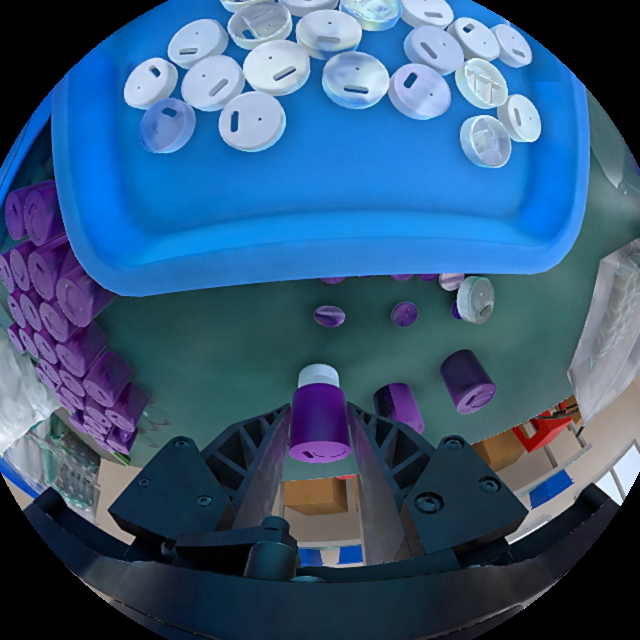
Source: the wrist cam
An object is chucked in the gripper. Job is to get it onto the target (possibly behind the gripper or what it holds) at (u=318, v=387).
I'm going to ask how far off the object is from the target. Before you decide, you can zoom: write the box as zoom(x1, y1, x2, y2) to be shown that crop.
zoom(220, 330, 370, 480)
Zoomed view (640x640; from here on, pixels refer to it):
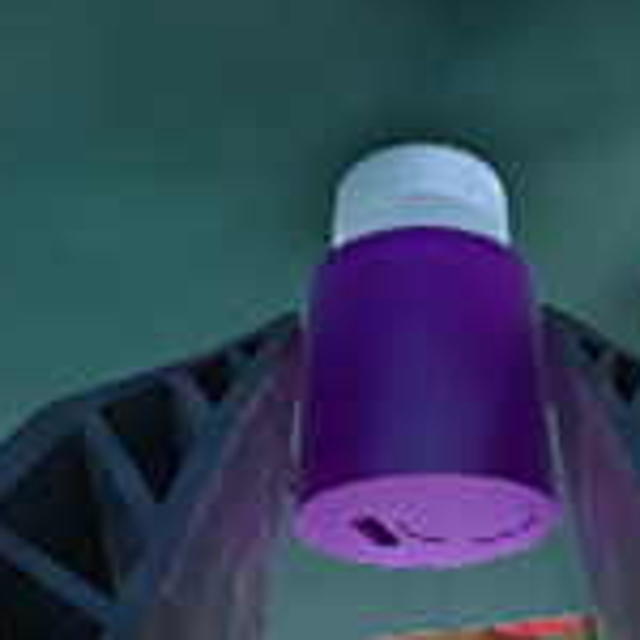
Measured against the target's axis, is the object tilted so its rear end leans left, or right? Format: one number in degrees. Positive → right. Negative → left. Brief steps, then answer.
Leading end at x=420, y=293
30 mm back along its center line: x=427, y=525
If it were straight, that would be at x=427, y=518
The difference has a component of 0.1 px right
At about 9.83 px/mm, that's 0.1 / 9.83 = 0.0 mm
Its rear end leans asin(0.0 / 30) = 0° that way
Answer: 0
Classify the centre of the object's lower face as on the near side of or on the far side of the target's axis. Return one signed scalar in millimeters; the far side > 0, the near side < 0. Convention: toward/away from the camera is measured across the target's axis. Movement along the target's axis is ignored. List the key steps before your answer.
Leading end at x=420, y=293, target at x=422, y=246
Gap along the axis ≈ 11.8 mm
Pushed straight on, it lands at x=418, y=220
Its miss has a component of 26.0 px to the near side
Scale that way ≈ 5.06 px/mm
Offset = 26.0 / 5.06 = 5.1 mm
Answer: -5.1
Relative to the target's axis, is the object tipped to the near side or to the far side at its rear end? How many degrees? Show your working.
If it were straight, the object would be seen about 52° from end-on
It's seen about 56° from end-on
Its rear end leans 56 - 52 = 4° to the far side, so its leading end points to the near side
Answer: far side, 4°
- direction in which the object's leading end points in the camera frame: [-0.03, -0.61, 0.79]
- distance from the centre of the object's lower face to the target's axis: 5.2 mm
